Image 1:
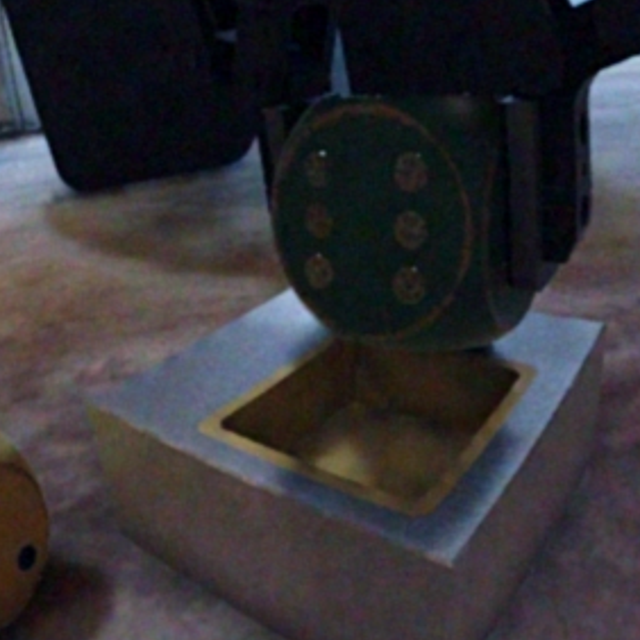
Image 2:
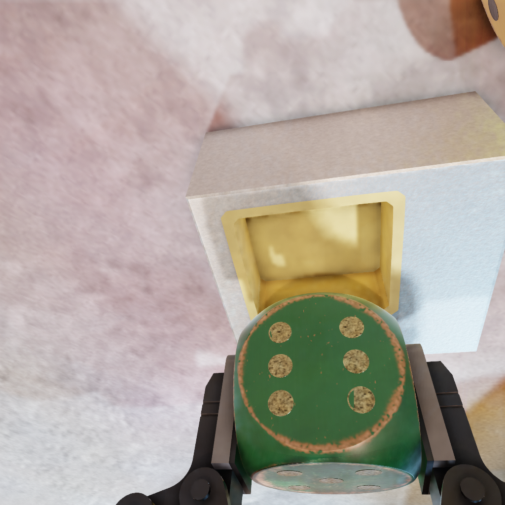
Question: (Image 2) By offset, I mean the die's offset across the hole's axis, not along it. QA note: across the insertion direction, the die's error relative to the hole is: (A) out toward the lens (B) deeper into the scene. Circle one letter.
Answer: B
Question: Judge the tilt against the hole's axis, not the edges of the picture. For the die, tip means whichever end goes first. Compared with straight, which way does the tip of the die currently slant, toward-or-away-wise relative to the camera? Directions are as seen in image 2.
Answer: Toward the camera
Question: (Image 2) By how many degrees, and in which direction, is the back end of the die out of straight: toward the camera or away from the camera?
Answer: 9.8°, away from the camera
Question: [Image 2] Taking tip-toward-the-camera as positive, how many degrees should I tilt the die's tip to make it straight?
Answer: -9.8 degrees
